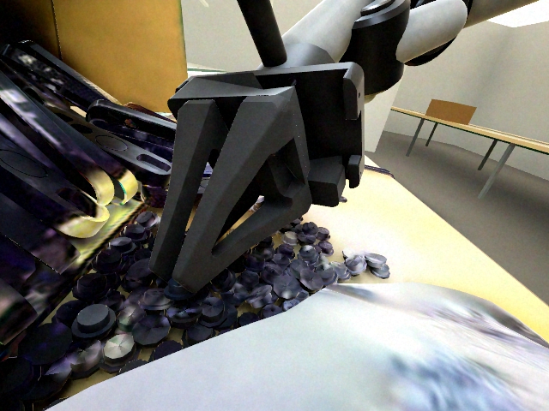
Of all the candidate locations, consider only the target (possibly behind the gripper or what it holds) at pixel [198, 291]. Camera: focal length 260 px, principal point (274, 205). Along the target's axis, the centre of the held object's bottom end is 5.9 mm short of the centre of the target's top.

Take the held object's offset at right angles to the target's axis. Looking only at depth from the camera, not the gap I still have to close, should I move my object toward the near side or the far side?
Toward the far side.
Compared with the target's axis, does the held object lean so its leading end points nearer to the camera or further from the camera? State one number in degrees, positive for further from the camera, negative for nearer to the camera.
-17
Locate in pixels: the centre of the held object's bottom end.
(181, 291)
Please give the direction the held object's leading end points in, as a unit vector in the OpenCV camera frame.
[-0.07, 0.98, 0.19]
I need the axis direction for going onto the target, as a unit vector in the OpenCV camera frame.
[-0.19, 0.88, 0.44]
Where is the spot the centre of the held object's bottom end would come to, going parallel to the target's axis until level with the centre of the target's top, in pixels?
(180, 301)
